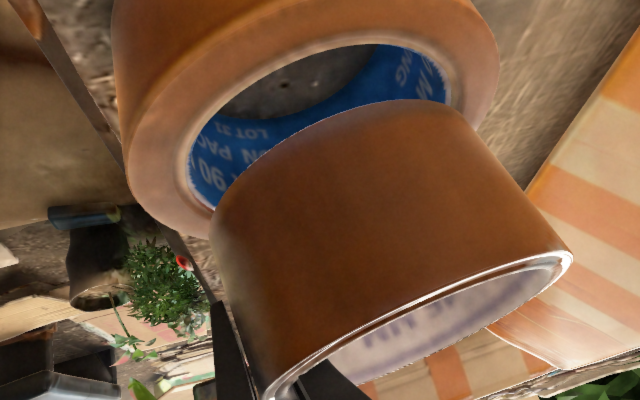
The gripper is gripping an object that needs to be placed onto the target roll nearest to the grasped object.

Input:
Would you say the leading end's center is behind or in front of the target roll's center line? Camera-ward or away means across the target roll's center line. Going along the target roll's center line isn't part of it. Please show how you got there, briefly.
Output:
Leading end at (345, 202), target roll at (324, 154)
Gap along the axis ≈ 7.2 mm
Pushed straight on, it lands at (337, 184)
Its miss has a component of 32.2 px away from the viewer
Scale that way ≈ 1.64 px/mm
Offset = 32.2 / 1.64 = 19.6 mm
Answer: behind

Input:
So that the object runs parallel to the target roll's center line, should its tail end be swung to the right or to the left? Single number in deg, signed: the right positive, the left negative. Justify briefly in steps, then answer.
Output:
Leading end at (345, 202)
30 mm back along its center line: (385, 286)
If it were straight, that would be at (379, 289)
The difference has a component of 7.3 px to the right
At about 3.47 px/mm, that's 7.3 / 3.47 = 2.1 mm
Its tail end leans asin(2.1 / 30) = 4° that way, so its leading end points to the left
Answer: -4

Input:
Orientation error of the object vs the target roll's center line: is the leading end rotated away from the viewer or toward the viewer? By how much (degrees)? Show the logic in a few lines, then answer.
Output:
Leading end at (345, 202)
30 mm back along its center line: (385, 286)
If it were straight, that would be at (379, 289)
The difference has a component of 0.5 px toward the viewer
At about 0.89 px/mm, that's 0.5 / 0.89 = 0.6 mm
Its tail end leans asin(0.6 / 30) = 1° that way, so its leading end points away from the viewer
Answer: away, 1°

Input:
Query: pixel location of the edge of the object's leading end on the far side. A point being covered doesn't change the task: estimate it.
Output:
(363, 248)

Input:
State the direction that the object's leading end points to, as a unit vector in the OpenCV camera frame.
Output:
[-0.36, -0.80, 0.48]

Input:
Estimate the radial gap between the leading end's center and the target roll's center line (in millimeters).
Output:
19.6 mm
